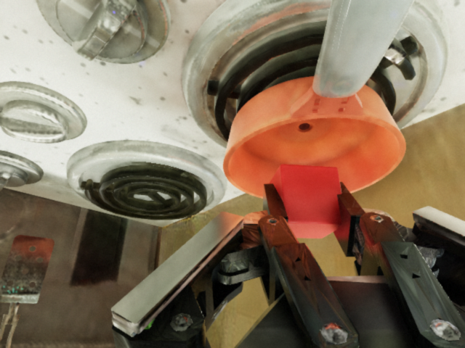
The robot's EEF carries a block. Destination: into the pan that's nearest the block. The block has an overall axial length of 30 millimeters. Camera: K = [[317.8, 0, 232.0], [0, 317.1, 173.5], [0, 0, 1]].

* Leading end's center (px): [299, 176]
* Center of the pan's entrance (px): [310, 166]
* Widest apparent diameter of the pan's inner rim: 171 px
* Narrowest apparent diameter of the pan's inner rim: 79 px
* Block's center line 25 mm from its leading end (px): [304, 222]
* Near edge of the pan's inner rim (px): [306, 118]
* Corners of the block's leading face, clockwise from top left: [280, 162], [338, 166], [315, 188], [266, 185]
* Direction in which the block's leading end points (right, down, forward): [-0.01, -0.91, 0.42]
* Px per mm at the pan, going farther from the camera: 0.9
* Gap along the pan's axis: 1.5 mm
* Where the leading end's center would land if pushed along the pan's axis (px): [299, 174]

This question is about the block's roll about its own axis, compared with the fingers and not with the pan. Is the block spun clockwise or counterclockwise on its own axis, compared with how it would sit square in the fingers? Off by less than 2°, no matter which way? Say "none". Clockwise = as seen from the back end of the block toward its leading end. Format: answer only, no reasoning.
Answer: Clockwise

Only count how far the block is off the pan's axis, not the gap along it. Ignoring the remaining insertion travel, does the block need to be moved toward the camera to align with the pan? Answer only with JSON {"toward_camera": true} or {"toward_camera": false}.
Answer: {"toward_camera": true}

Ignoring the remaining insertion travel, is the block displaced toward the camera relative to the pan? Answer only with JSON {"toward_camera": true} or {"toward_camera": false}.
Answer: {"toward_camera": false}

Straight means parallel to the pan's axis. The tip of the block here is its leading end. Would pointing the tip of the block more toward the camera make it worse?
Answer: Yes

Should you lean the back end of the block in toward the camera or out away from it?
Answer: toward

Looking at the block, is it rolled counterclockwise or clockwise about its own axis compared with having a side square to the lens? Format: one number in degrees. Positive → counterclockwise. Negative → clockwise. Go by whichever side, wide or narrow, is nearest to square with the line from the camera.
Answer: -22
